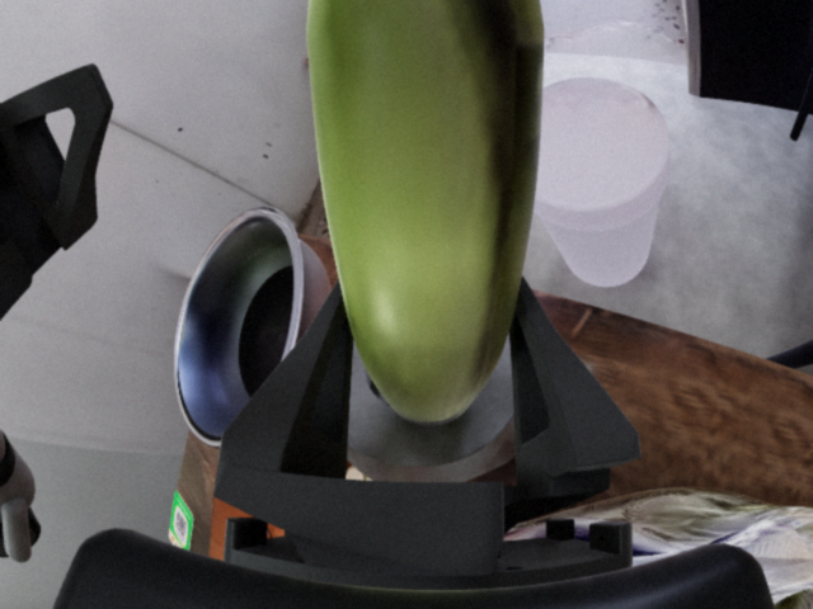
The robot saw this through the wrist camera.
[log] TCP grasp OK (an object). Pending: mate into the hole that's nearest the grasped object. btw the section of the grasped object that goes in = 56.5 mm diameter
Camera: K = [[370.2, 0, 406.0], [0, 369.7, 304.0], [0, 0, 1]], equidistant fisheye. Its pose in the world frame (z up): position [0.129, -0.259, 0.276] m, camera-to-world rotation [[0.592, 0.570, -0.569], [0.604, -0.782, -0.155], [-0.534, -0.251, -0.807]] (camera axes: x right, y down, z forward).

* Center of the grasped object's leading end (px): (430, 388)
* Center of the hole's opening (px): (418, 363)
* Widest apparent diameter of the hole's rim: 110 px
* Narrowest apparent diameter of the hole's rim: 90 px
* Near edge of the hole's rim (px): (418, 412)
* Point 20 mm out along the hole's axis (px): (418, 340)
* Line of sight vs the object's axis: 34.2 deg
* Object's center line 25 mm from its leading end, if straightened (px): (430, 359)
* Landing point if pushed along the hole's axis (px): (430, 390)
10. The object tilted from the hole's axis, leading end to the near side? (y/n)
Yes
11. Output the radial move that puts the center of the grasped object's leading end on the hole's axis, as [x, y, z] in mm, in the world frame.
[-16.7, 4.4, -3.7]
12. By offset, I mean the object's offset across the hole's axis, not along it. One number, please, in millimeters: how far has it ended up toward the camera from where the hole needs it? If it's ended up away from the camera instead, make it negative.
+16.8 mm
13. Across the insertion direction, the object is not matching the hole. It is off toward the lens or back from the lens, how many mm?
Toward the lens, 16.8 mm.
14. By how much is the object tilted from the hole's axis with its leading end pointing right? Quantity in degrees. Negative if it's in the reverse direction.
0.2
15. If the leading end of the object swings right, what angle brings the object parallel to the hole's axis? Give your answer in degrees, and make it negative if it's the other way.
-0.2
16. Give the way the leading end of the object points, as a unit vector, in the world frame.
[0.06, -0.65, -0.76]
